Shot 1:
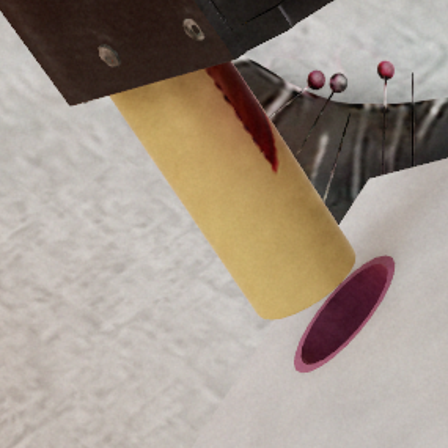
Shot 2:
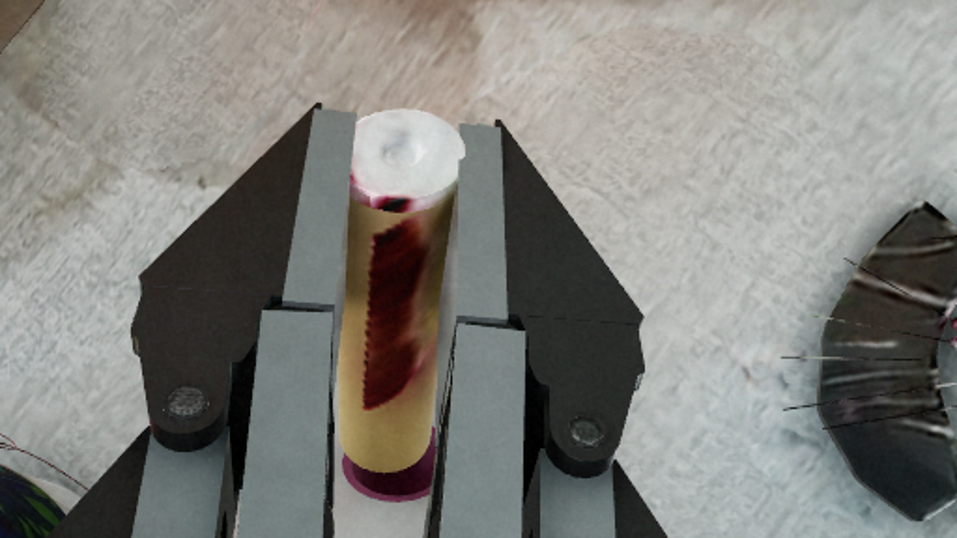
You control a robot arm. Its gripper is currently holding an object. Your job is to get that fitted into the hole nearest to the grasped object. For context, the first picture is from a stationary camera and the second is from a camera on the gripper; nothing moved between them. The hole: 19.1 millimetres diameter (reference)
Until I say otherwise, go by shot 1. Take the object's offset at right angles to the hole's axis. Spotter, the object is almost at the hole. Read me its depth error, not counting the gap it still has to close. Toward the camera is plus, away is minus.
+3 mm
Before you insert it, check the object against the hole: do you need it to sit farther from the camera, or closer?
Farther
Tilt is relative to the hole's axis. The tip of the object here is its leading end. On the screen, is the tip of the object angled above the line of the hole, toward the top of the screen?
No
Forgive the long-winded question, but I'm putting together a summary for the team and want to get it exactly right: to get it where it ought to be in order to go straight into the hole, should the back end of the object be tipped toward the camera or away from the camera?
Away
